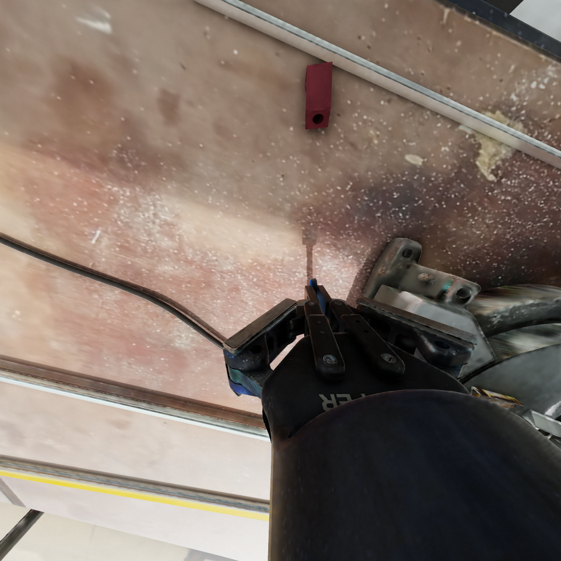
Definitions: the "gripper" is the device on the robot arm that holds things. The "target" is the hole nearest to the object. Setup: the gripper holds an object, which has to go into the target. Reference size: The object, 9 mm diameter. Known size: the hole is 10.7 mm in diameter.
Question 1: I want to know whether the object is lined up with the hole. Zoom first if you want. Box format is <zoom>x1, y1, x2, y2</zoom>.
<zoom>150, 70, 440, 360</zoom>
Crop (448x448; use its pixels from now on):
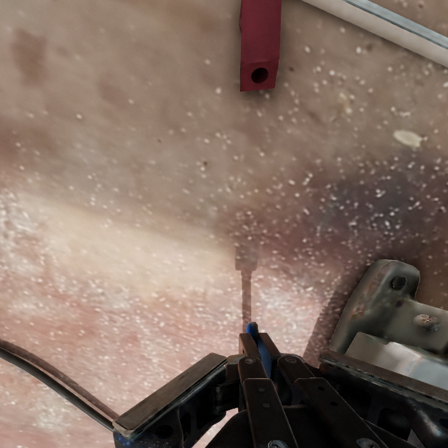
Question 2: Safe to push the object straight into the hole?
No. Swing the object's rear end 3° to the left and 6° away from the viewer, pivoting on its leading end. Then slide it straight in.
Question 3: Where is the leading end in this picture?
(252, 321)
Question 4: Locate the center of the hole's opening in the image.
(259, 75)
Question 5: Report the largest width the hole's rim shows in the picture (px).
18
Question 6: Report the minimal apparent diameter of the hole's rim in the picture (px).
14
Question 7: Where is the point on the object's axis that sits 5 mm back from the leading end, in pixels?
(252, 329)
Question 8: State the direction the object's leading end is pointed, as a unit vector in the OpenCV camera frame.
[-0.02, -1.00, 0.06]
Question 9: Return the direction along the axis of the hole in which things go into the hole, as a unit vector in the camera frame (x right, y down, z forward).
[0.02, -1.00, -0.06]
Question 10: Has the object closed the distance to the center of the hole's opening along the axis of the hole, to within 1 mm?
no
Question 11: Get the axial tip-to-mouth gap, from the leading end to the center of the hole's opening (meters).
0.1561
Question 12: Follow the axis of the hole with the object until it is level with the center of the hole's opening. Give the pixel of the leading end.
(259, 75)
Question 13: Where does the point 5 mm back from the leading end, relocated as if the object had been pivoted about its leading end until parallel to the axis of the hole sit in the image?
(251, 329)
